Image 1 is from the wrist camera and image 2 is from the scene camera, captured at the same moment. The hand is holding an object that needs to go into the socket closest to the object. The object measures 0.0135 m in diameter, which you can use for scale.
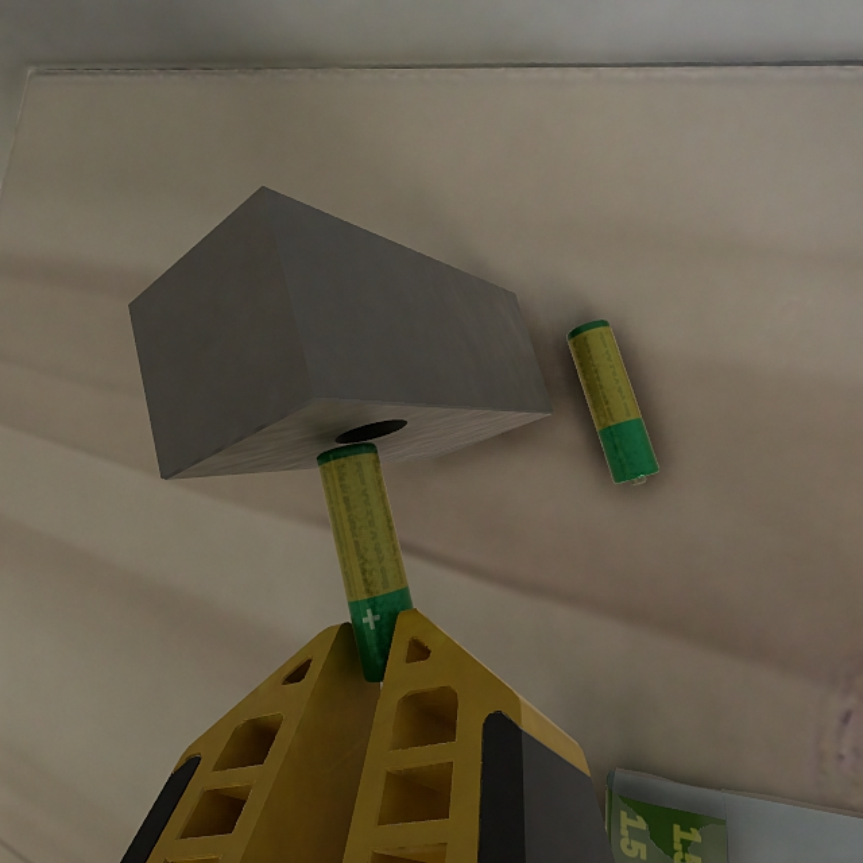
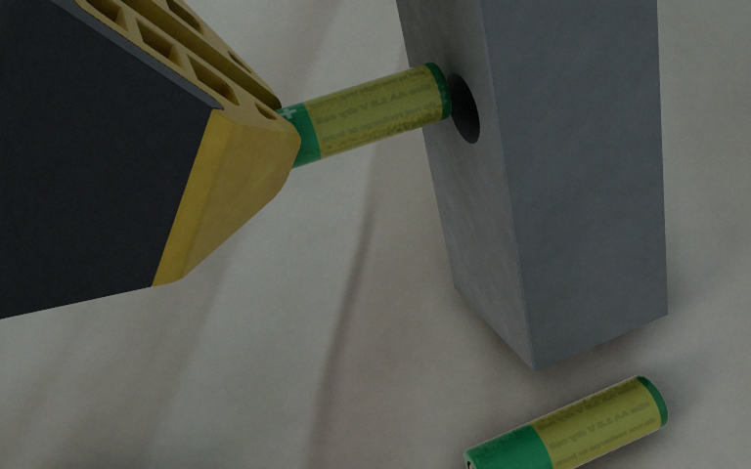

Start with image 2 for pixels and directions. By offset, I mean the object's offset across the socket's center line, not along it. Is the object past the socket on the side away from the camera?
Yes
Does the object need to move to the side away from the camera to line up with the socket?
No
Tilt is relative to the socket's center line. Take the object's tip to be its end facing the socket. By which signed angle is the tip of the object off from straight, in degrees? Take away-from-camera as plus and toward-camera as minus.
-2°
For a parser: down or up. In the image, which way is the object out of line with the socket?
up
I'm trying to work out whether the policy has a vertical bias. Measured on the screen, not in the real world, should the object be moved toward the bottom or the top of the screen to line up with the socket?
Bottom
